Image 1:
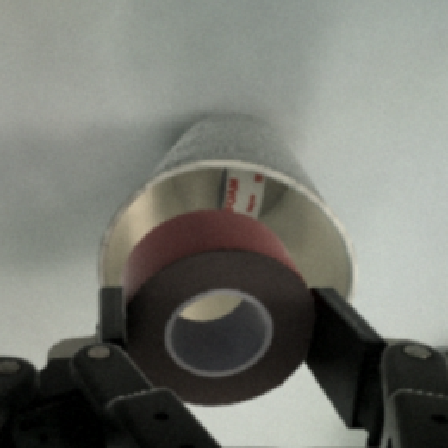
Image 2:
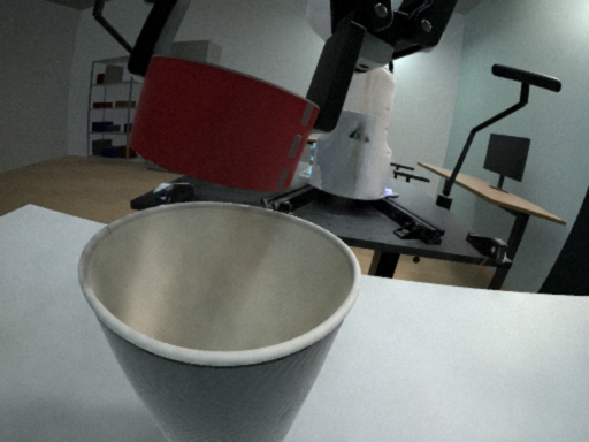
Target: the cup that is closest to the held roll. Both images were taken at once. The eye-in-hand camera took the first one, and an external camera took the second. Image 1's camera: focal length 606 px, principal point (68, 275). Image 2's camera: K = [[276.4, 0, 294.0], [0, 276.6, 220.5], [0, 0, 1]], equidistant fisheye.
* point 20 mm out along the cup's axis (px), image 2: (223, 185)
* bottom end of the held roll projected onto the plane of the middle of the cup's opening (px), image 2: (208, 234)
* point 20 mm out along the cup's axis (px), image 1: (217, 308)
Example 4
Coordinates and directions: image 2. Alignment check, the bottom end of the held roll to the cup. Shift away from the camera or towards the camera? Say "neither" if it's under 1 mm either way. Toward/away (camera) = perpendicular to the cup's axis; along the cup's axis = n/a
towards
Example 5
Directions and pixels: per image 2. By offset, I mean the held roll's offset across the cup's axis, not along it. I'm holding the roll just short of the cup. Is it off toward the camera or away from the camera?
It's off away from the camera.
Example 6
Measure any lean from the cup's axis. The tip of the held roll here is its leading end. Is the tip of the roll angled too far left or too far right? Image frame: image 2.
Too far left
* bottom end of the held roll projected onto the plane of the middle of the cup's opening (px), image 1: (210, 253)
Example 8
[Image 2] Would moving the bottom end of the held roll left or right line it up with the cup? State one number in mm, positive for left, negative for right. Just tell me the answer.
-4
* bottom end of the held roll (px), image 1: (205, 287)
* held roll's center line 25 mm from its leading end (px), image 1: (218, 334)
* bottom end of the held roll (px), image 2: (211, 158)
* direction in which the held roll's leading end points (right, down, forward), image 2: [-0.35, 0.88, 0.33]
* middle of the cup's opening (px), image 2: (220, 248)
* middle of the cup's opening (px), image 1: (220, 280)
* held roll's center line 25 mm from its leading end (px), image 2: (237, 81)
